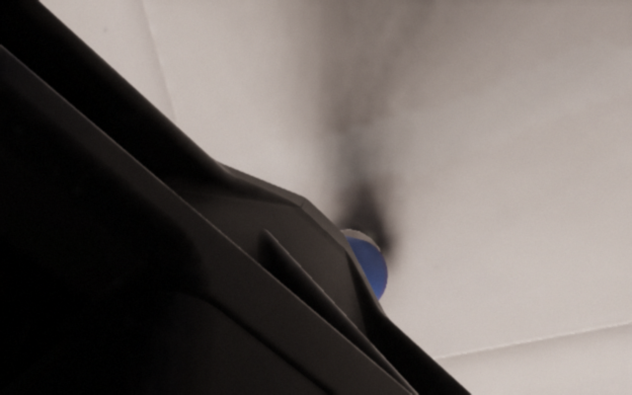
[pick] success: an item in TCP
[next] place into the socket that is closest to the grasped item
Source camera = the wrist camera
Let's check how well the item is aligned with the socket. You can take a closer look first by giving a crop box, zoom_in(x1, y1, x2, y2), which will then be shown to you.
zoom_in(280, 200, 440, 360)
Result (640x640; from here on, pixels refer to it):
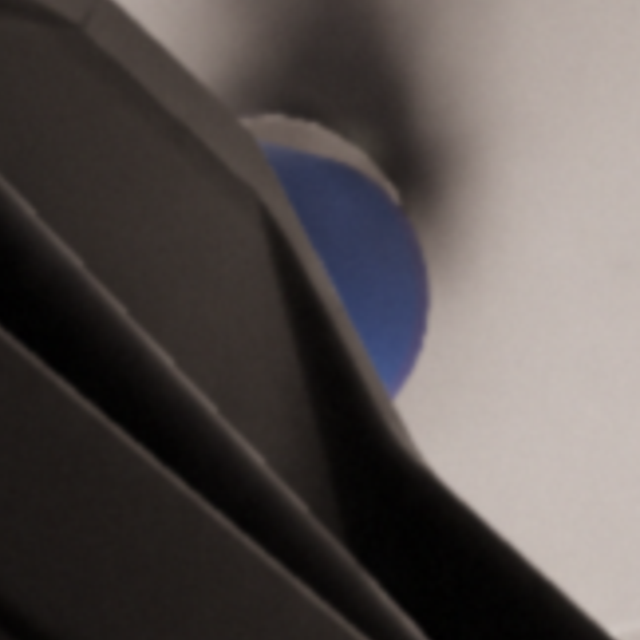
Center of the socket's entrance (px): (269, 264)
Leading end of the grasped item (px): (296, 300)

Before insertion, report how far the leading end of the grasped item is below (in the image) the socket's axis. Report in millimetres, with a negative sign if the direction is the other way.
+0.7

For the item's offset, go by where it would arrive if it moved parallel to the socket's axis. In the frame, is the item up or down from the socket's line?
It's down from the line in the frame.
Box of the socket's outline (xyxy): [126, 117, 416, 410]

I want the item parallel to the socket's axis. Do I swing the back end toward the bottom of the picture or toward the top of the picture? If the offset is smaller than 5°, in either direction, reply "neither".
Down

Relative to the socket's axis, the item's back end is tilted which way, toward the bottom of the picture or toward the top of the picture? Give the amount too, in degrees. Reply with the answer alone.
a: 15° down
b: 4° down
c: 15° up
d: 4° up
c
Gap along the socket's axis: 5.3 mm
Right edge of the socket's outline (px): (417, 273)
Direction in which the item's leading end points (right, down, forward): [0.46, 0.16, 0.87]

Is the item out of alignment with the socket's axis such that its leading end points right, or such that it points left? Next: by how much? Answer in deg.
12° right

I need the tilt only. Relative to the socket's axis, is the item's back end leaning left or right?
Left
